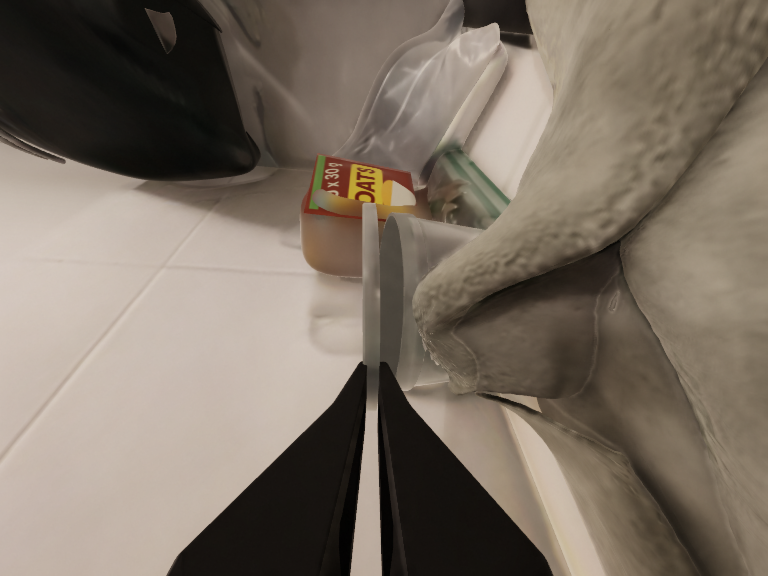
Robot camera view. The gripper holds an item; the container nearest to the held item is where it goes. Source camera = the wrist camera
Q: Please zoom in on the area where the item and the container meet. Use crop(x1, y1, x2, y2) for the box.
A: crop(250, 90, 720, 560)
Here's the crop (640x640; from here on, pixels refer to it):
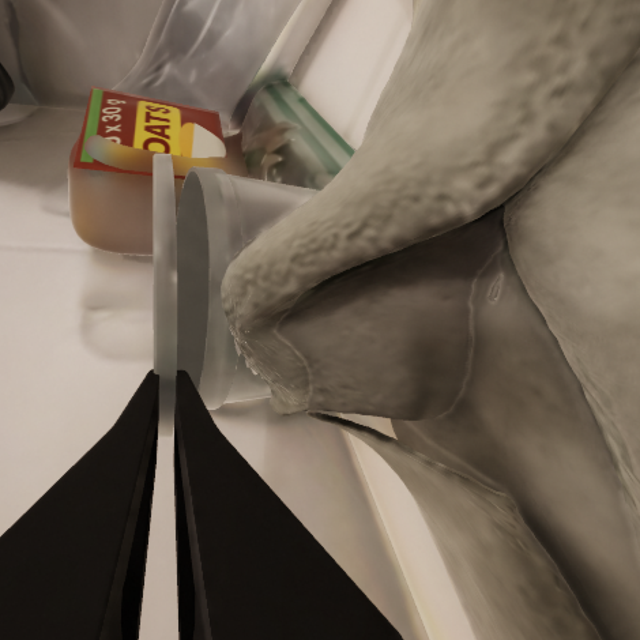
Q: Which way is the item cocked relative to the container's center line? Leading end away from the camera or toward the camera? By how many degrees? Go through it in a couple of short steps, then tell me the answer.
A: If it were straight, the item would be seen about 84° from end-on
It's seen about 87° from end-on
Its back end leans 87 - 84 = 3° away from the camera, so its leading end points toward the camera
So: toward, 3°
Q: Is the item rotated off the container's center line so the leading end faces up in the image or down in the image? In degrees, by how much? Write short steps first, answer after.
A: Leading end at (168, 292)
10 mm back along its center line: (145, 292)
If it were straight, that would be at (145, 291)
The difference has a component of 0.5 px down in the image
At about 2.24 px/mm, that's 0.5 / 2.24 = 0.2 mm
Its back end leans asin(0.2 / 10) = 1° that way, so its leading end points up in the image
So: up, 1°
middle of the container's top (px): (184, 286)
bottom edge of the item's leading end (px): (168, 426)
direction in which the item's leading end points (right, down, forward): [1.00, 0.00, 0.09]
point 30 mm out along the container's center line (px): (122, 284)
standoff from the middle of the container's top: 9.4 mm
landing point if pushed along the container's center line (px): (188, 292)
